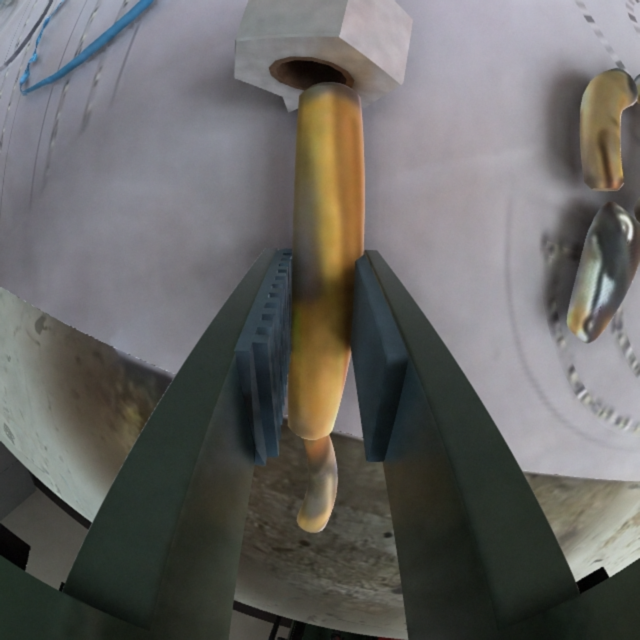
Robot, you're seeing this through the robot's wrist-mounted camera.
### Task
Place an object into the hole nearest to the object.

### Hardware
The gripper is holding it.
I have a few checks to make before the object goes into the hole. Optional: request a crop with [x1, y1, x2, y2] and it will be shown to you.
[130, 0, 500, 370]
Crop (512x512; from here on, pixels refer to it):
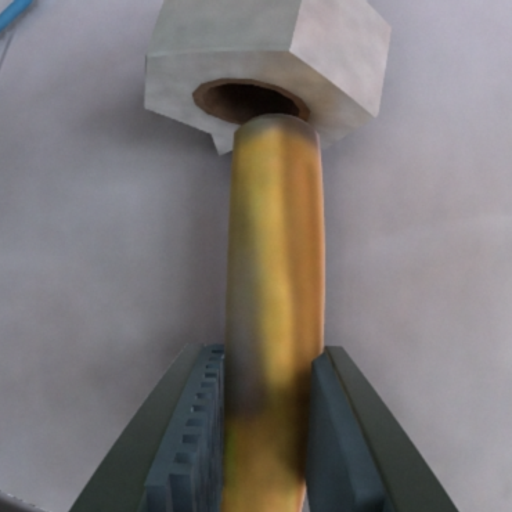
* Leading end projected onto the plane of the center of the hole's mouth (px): [279, 120]
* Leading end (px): [278, 124]
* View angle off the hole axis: 64.6°

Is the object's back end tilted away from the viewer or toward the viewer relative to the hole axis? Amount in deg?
Toward, 2.0°

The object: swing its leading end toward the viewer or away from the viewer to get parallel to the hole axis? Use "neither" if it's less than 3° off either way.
neither

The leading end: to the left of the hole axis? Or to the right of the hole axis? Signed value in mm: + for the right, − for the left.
5.6

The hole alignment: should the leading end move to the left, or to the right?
Left

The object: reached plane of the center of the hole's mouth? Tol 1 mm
Yes
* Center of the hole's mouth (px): [250, 105]

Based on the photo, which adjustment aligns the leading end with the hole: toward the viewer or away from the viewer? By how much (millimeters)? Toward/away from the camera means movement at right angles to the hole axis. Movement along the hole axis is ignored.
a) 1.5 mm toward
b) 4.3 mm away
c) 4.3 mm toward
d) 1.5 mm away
c
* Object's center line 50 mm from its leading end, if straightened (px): [229, 377]
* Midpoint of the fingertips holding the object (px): [263, 405]
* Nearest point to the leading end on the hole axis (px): [249, 110]
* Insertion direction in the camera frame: [0.18, -0.94, -0.29]
